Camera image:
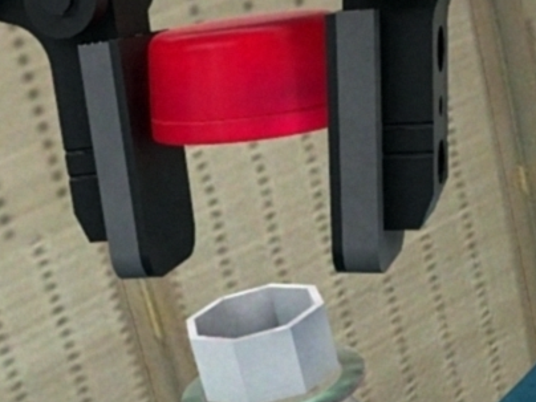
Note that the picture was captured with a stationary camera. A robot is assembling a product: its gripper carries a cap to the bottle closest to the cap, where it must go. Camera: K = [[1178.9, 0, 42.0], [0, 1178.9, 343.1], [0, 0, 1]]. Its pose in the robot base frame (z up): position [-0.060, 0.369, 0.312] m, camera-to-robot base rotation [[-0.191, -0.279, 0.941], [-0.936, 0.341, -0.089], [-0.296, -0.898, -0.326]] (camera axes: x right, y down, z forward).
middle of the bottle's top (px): x=252, y=311
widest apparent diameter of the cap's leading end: 201 px
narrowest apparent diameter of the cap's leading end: 26 px
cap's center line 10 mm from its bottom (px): x=246, y=61
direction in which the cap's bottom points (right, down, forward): [0.14, 0.95, 0.28]
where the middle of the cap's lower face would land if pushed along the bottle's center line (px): x=301, y=325
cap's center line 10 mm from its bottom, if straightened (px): x=236, y=64

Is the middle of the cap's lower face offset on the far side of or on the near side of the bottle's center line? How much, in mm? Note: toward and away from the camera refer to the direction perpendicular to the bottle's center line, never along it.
12 mm to the near side

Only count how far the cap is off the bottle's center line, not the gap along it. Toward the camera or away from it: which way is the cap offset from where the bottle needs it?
Toward

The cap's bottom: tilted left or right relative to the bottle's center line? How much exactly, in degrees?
9 deg left

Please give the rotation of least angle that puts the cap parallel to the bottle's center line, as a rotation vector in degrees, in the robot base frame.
[-10, -1, 0]

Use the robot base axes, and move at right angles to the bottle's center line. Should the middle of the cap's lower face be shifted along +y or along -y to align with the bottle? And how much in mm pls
3 mm +y

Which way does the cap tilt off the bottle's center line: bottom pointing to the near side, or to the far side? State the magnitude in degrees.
4 deg to the near side
